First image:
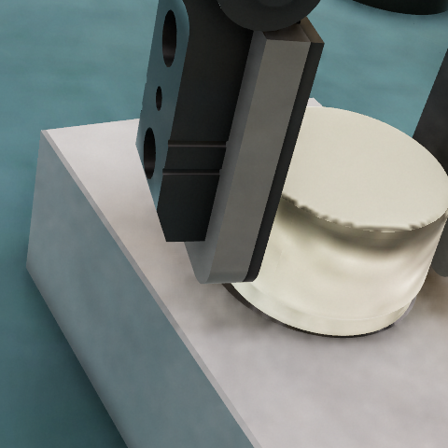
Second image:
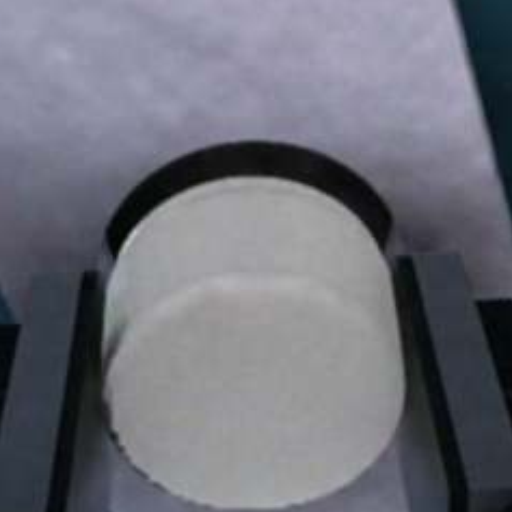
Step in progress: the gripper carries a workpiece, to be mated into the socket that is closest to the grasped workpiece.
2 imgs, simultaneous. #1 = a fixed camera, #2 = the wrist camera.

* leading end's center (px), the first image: (316,264)
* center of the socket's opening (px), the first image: (312,257)
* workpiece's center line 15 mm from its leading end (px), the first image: (343,184)
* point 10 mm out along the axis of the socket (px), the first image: (330,206)
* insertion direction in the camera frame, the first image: [-0.24, 0.78, 0.57]
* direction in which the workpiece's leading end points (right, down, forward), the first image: [-0.24, 0.78, 0.57]
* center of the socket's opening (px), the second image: (252,273)
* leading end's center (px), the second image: (250,291)
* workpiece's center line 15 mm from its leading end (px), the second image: (253,379)
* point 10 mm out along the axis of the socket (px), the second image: (255,329)
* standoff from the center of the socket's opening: 0.6 mm
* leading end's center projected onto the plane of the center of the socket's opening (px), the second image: (250,288)
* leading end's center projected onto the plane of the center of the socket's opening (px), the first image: (315,267)

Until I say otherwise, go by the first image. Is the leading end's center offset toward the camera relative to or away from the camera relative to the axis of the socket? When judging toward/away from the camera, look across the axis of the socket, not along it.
toward

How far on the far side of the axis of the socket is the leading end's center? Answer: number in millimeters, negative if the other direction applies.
-1.9

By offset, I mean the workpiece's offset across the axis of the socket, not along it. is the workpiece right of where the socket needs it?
yes

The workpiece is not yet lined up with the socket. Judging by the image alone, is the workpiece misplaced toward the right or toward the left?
Toward the right

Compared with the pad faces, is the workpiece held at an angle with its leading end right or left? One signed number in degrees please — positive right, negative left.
0
